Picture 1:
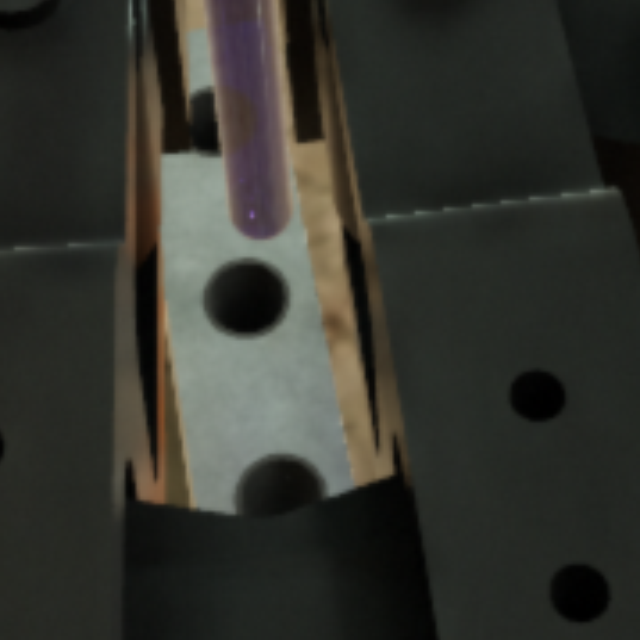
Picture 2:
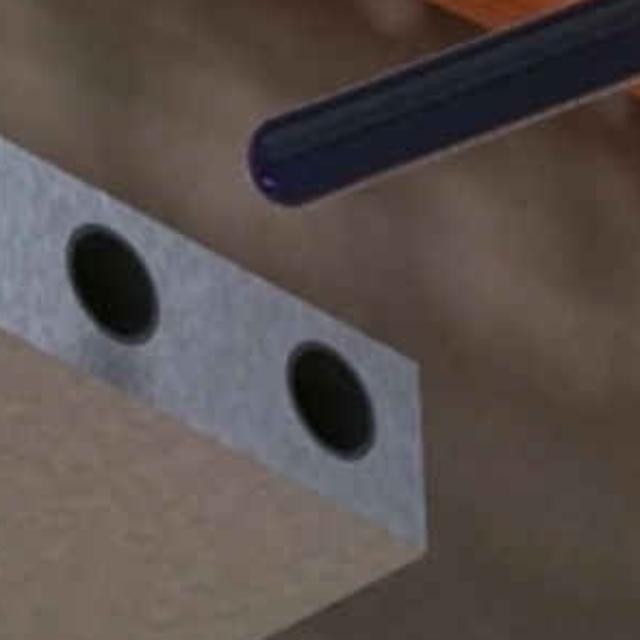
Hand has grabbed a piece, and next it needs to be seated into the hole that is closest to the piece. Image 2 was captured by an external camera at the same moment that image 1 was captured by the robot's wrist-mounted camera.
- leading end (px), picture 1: (262, 218)
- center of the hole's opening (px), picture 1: (246, 297)
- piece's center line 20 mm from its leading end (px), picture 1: (252, 128)
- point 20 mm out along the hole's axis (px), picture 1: (235, 180)
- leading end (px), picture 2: (253, 175)
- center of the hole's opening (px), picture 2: (112, 284)
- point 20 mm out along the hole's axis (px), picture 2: (332, 160)
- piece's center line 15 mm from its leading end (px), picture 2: (447, 102)
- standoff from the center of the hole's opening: 13.1 mm
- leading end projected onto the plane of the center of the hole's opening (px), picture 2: (111, 256)
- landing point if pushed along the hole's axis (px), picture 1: (268, 293)

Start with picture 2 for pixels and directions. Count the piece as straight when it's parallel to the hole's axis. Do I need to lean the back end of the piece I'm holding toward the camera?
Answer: Yes.

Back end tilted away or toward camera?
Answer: away

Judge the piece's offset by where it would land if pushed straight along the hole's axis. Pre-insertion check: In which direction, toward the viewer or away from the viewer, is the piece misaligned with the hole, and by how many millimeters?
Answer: Away from the viewer, 1.5 mm

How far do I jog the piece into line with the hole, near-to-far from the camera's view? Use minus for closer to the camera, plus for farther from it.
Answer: -1.5 mm

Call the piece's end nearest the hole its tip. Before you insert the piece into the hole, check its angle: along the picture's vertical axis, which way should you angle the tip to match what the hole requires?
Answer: Down

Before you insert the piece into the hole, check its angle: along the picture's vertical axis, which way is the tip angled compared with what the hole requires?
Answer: Up

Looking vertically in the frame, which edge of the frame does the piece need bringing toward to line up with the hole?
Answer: The bottom edge

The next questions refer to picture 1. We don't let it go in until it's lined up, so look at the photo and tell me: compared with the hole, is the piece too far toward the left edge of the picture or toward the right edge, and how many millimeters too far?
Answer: Toward the right edge, 2.2 mm

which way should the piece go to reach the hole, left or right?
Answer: left
